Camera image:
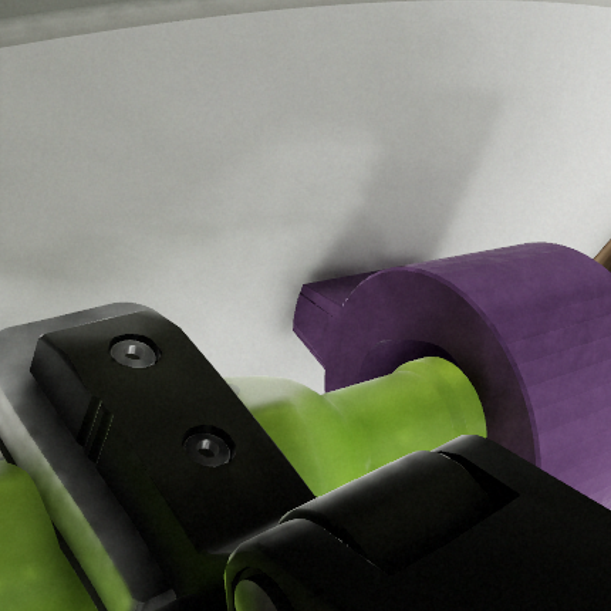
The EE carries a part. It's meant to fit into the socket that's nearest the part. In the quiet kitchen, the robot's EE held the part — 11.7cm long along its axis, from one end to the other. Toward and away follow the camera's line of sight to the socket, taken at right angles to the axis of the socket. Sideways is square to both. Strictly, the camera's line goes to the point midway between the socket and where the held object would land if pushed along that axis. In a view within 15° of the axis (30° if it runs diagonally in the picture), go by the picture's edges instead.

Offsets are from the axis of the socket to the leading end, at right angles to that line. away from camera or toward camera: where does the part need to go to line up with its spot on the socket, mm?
away from camera, 10 mm

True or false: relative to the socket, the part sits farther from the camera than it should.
False
